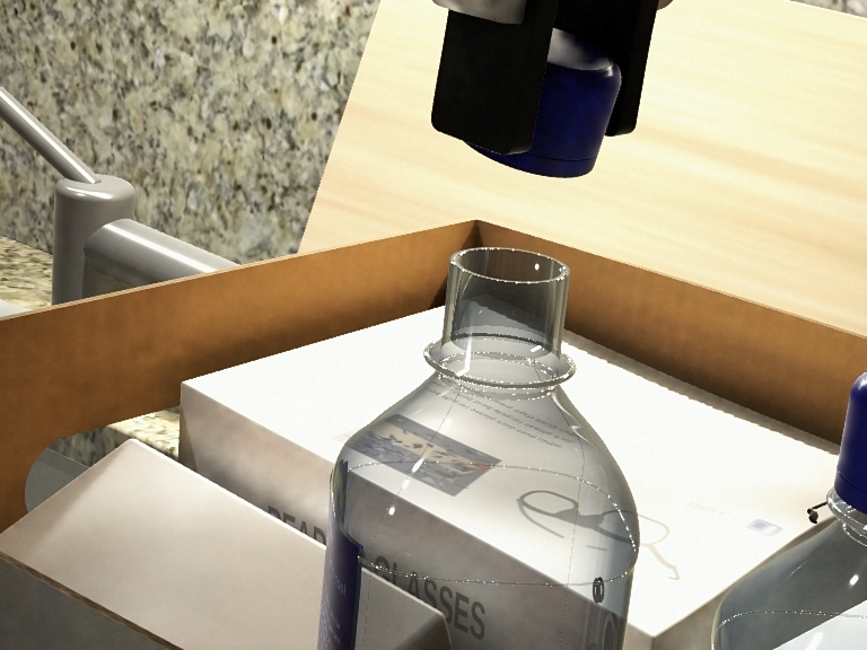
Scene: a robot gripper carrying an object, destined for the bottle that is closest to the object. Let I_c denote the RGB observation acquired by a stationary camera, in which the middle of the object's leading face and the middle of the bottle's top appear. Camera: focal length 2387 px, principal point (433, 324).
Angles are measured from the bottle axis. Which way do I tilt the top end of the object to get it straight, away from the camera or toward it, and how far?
Away from the camera, 7 degrees
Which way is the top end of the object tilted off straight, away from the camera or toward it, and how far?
Toward the camera, 7 degrees
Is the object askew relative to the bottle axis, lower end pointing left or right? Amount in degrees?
Left, 11°
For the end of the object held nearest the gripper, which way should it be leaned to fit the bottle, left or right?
left
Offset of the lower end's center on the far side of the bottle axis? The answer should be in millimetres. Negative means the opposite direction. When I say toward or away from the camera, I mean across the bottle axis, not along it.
4
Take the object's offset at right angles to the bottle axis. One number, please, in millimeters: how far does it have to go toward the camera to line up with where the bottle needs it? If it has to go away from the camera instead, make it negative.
+4 mm
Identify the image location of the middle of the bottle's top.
(510, 265)
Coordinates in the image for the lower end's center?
(523, 144)
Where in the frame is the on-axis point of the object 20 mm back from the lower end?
(552, 56)
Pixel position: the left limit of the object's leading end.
(452, 123)
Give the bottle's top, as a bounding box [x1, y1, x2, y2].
[449, 247, 570, 284]
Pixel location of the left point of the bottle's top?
(449, 258)
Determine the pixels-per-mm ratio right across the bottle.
4.8
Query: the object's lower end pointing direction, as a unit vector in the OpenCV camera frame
[-0.28, 0.86, 0.42]
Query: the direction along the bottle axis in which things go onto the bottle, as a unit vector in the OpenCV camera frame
[-0.10, 0.94, 0.31]
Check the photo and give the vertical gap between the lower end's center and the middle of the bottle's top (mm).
25 mm
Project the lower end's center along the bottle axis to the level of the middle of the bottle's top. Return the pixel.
(510, 259)
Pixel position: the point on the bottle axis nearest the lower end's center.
(523, 149)
